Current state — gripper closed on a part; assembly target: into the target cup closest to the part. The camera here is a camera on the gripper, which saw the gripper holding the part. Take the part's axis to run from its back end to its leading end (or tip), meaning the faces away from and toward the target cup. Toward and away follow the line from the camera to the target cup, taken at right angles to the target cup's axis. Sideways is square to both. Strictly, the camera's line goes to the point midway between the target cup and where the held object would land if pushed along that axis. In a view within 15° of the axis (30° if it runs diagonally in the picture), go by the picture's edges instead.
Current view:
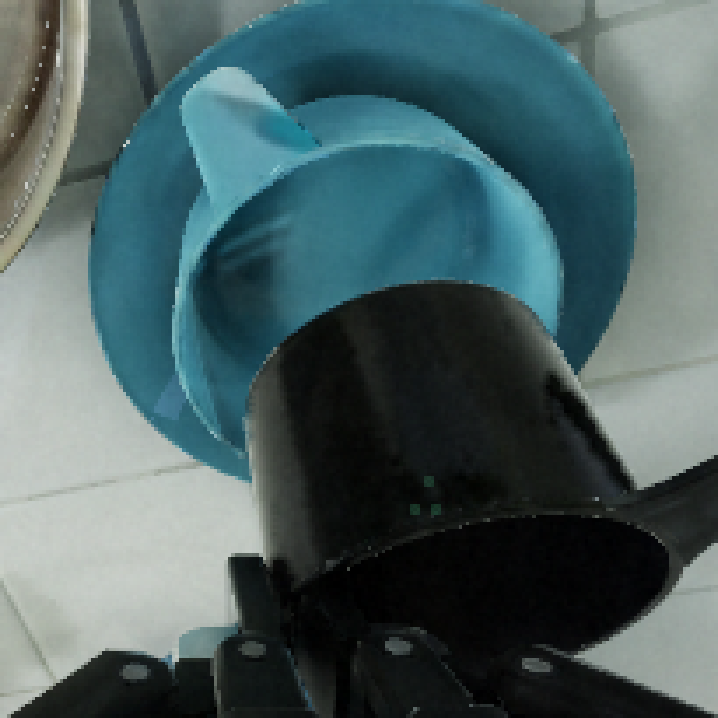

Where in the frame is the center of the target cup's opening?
(362, 334)
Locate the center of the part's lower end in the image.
(389, 388)
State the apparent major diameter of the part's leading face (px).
305 px
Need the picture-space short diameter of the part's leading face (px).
182 px
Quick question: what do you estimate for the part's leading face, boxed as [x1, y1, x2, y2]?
[246, 274, 539, 473]
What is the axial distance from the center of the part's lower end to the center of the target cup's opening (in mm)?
14.8 mm
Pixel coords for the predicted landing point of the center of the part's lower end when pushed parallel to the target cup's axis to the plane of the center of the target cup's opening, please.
(377, 356)
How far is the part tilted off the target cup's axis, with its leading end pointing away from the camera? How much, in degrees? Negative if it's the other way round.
-16
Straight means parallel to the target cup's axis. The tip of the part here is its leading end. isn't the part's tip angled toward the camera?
yes
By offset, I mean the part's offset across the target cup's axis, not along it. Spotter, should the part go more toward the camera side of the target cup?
Yes
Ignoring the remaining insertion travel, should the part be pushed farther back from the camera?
No.
